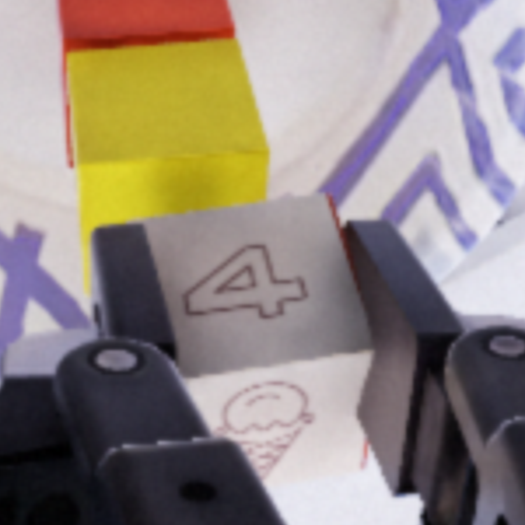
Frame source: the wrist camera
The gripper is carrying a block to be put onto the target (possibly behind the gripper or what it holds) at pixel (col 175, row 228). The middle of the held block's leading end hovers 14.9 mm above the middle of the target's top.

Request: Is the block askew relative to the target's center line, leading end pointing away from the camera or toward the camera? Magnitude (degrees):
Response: 0°
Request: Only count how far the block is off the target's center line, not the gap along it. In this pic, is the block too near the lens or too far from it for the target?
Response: Too near
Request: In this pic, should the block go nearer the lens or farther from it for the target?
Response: Farther
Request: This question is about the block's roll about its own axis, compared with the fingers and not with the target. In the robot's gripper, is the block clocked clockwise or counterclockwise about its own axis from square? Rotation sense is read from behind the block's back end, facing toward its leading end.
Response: counterclockwise
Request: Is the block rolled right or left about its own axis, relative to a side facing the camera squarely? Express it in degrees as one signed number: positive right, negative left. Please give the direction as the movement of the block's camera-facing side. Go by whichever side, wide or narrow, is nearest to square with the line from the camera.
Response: 8
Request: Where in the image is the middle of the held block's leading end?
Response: (227, 273)
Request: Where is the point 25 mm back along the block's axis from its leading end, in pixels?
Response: (257, 409)
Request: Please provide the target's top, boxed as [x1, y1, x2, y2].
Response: [76, 149, 271, 299]
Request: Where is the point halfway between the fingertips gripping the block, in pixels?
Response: (236, 282)
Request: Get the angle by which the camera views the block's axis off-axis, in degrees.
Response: 48°
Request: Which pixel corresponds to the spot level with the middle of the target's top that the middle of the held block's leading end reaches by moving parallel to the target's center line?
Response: (213, 203)
